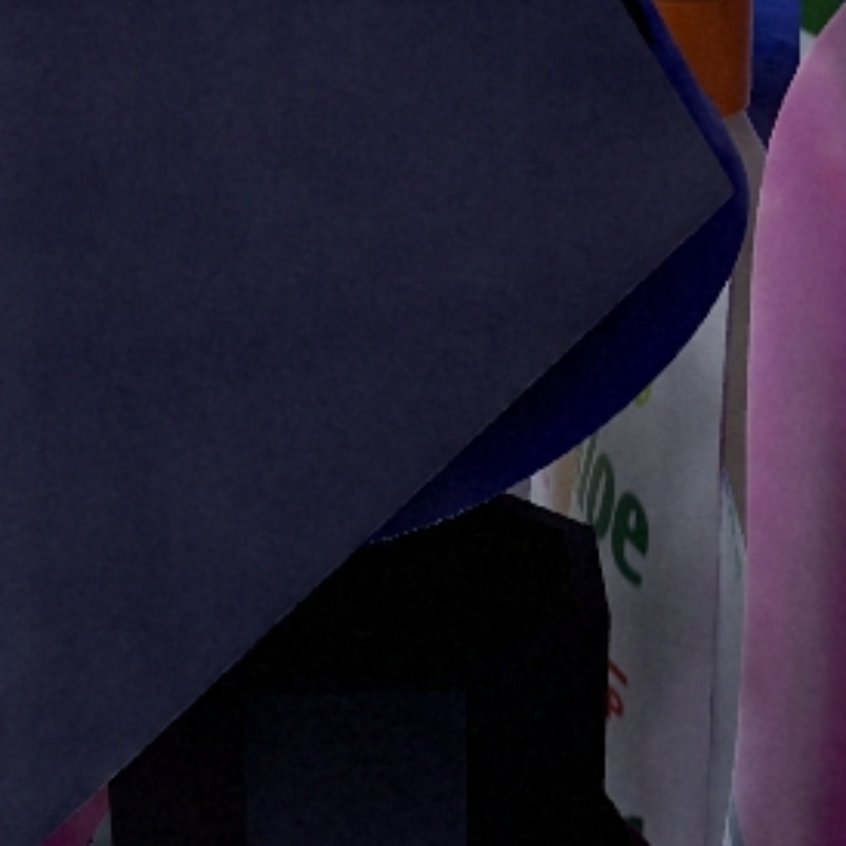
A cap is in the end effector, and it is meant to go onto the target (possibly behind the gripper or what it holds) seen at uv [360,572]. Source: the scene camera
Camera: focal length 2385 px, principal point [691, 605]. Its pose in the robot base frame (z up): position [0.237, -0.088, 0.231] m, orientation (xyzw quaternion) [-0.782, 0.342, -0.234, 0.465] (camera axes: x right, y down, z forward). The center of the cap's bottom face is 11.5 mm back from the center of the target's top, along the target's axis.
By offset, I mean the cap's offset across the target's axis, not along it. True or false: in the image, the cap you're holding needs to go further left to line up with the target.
True

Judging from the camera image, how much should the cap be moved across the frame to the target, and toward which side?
3.6 mm toward the left

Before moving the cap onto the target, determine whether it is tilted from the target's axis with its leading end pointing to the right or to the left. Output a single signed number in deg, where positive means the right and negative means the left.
27.9

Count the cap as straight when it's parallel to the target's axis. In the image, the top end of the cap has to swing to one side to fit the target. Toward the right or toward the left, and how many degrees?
Toward the right, 27.9°

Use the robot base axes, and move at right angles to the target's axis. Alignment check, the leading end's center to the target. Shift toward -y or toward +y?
+y

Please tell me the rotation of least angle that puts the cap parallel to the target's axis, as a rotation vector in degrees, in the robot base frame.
[10, 29, 0]

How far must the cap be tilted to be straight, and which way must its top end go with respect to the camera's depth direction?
13.1 degrees, top end away from the camera

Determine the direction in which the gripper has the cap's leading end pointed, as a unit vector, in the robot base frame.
[0.48, -0.17, -0.86]

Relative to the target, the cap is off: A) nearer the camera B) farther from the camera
B

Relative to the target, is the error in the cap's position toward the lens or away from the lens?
Away from the lens
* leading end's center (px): [442, 312]
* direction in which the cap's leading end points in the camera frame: [0.40, 0.67, 0.63]
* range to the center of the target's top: 10.6 cm
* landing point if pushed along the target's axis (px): [442, 556]
